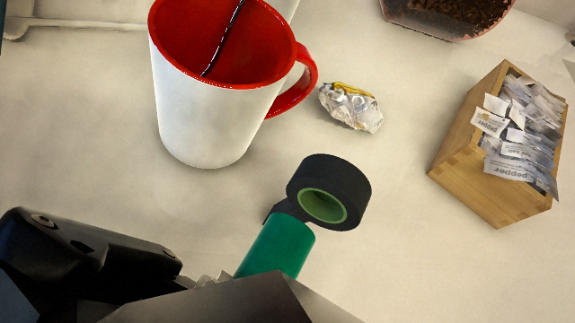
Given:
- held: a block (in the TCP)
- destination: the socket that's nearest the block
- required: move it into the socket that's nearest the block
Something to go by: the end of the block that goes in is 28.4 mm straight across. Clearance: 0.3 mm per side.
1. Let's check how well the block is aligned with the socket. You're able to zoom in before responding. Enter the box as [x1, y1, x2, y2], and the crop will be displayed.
[230, 113, 440, 323]
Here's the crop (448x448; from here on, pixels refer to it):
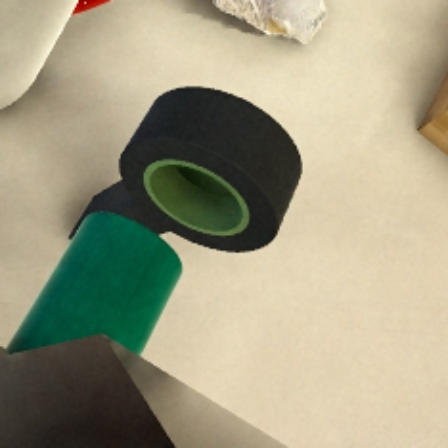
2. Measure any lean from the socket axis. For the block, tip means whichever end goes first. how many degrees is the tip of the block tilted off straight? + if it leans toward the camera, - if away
+3.4°
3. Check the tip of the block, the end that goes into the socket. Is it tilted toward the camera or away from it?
Toward the camera
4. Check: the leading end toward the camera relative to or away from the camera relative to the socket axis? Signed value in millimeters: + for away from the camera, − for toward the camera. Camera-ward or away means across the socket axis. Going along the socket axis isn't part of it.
-11.9
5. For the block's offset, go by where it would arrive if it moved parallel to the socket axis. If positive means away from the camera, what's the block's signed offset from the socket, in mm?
-11.9 mm
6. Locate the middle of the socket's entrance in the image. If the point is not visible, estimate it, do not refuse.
[194, 199]
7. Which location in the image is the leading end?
[133, 244]
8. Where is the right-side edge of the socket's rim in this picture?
[239, 223]
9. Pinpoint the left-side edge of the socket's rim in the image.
[150, 174]
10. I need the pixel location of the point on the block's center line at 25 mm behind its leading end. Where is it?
[85, 330]
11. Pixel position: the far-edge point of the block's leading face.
[125, 262]
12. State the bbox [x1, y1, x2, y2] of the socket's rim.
[149, 164, 242, 231]
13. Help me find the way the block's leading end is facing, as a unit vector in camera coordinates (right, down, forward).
[0.47, -0.72, 0.52]
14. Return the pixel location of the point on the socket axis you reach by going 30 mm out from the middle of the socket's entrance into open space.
[150, 284]
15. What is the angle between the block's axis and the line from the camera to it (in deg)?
67.5°
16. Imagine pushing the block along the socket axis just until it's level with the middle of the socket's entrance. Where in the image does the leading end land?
[178, 164]
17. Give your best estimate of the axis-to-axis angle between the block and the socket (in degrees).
3.4°
